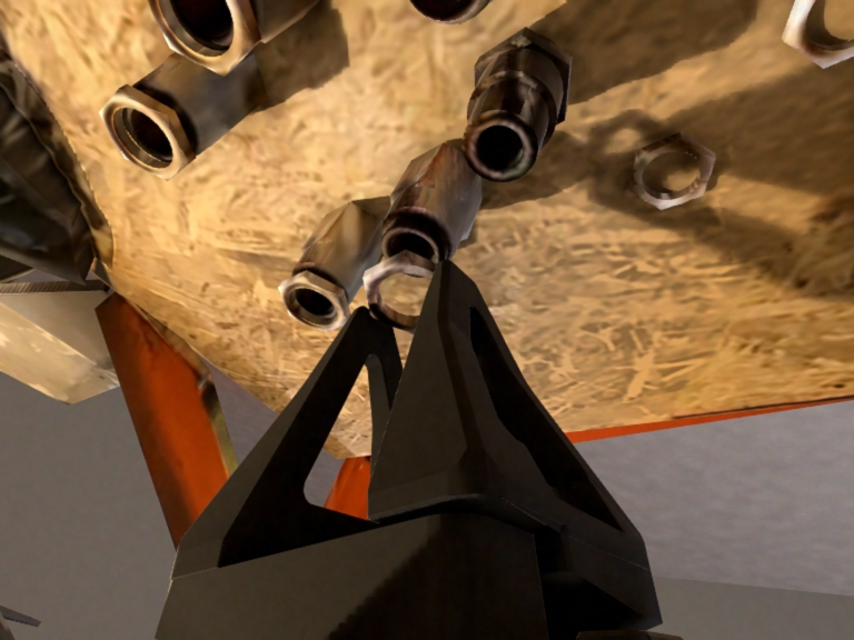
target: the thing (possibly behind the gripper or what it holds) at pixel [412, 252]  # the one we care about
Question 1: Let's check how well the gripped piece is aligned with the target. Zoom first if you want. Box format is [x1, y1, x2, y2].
[300, 190, 460, 350]
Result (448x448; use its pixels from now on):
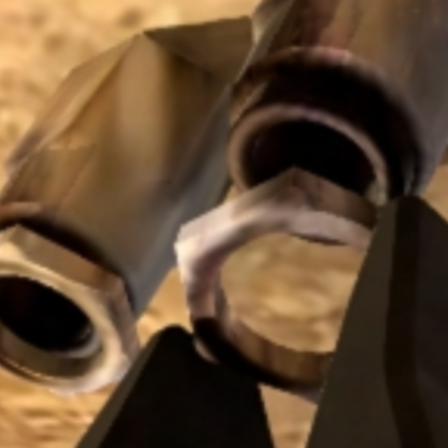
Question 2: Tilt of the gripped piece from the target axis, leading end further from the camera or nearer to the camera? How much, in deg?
Further, 8°
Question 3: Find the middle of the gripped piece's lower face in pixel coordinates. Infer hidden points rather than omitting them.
(310, 283)
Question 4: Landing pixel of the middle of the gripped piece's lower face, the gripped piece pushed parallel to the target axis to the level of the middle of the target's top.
(354, 185)
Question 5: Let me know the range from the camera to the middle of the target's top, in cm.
15.7 cm
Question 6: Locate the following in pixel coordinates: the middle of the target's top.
(314, 173)
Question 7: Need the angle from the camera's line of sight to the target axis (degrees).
43°
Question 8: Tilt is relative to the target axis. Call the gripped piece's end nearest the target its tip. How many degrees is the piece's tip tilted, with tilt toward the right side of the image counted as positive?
-7°
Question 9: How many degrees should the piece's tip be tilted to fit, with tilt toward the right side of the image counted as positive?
7°
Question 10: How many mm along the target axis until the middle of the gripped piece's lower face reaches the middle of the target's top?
17 mm
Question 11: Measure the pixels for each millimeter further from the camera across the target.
6.5
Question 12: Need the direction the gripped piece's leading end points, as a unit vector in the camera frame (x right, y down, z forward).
[0.11, -0.67, 0.74]
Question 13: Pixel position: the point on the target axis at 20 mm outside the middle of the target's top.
(256, 293)
